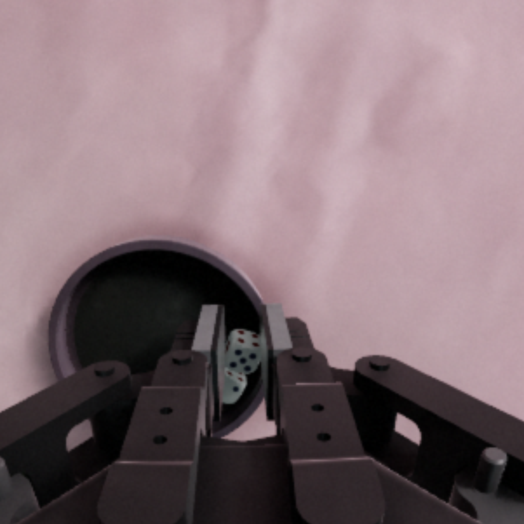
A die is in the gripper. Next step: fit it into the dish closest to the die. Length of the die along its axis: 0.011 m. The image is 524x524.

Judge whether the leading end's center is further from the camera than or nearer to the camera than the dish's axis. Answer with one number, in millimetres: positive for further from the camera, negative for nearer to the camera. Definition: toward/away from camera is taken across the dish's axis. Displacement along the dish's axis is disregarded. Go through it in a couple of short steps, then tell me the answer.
Leading end at (242, 342), dish at (158, 355)
Gap along the axis ≈ 3.6 mm
Pushed straight in, it lands at (242, 338)
Its miss has a component of 31.6 px nearer to the camera
Scale that way ≈ 2.59 px/mm
Offset = 31.6 / 2.59 = 12.2 mm
Final answer: -12.2
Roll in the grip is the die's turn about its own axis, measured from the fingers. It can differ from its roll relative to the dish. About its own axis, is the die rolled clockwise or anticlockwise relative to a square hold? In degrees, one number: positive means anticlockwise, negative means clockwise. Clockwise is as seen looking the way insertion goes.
-20
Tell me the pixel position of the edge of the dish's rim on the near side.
(173, 251)
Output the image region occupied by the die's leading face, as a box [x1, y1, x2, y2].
[222, 325, 263, 358]
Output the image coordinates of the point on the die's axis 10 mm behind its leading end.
(242, 359)
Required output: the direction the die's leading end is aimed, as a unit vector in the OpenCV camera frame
[0.02, -0.45, 0.89]
